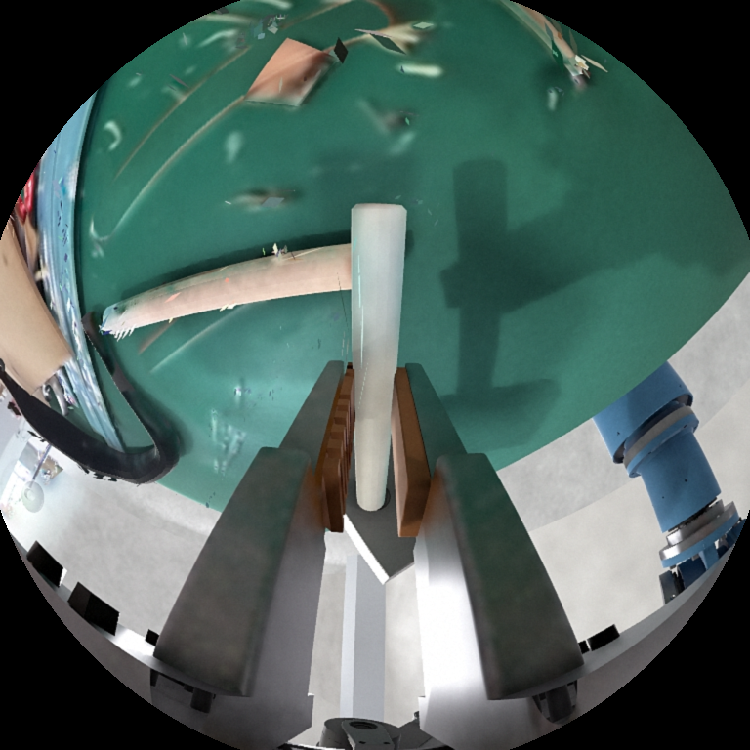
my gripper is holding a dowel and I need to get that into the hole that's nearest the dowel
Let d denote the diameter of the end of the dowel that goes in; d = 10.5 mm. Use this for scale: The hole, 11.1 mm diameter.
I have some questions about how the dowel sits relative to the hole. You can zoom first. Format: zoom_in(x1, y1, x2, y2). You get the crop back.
zoom_in(300, 430, 410, 540)
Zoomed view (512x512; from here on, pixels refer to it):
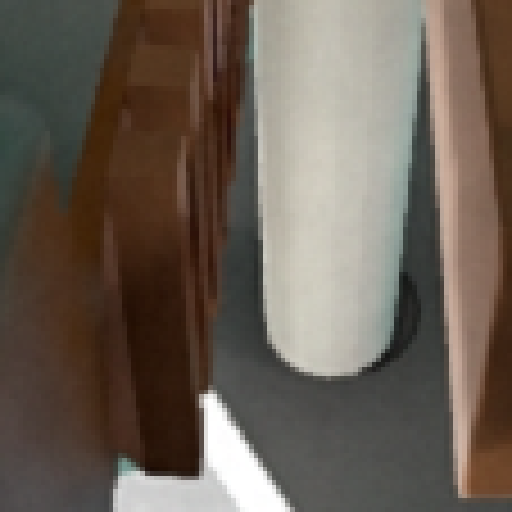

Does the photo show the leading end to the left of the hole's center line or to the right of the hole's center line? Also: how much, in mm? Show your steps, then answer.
Leading end at (329, 328), hole at (349, 309)
Gap along the axis ≈ 1.5 mm
Pushed straight in, it lands at (329, 334)
Its miss has a component of 18.5 px left
Scale that way ≈ 11.74 px/mm
Offset = 18.5 / 11.74 = 1.6 mm
Answer: Left, 1.6 mm

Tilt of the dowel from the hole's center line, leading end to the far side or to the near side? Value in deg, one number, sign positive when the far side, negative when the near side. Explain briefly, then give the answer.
Leading end at (329, 328)
30 mm back along its center line: (336, 102)
If it were straight, that would be at (335, 164)
The difference has a component of 64.7 px to the far side
At about 13.11 px/mm, that's 64.7 / 13.11 = 4.9 mm
Its back end leans asin(4.9 / 30) = 9° that way, so its leading end points to the near side
Answer: -9

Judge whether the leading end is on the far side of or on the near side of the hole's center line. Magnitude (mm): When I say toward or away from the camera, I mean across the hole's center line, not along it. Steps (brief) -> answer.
Leading end at (329, 328), hole at (349, 309)
Gap along the axis ≈ 1.5 mm
Pushed straight in, it lands at (329, 334)
Its miss has a component of 26.2 px to the near side
Scale that way ≈ 10.58 px/mm
Offset = 26.2 / 10.58 = 2.5 mm
Answer: Near side, 2.5 mm
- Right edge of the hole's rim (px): (415, 312)
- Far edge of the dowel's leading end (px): (332, 276)
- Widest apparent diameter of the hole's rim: 132 px
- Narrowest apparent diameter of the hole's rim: 117 px
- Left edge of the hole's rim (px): (283, 305)
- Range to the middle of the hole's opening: 11.3 cm
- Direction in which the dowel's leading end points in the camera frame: [-0.03, 0.83, 0.55]
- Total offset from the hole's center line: 2.9 mm
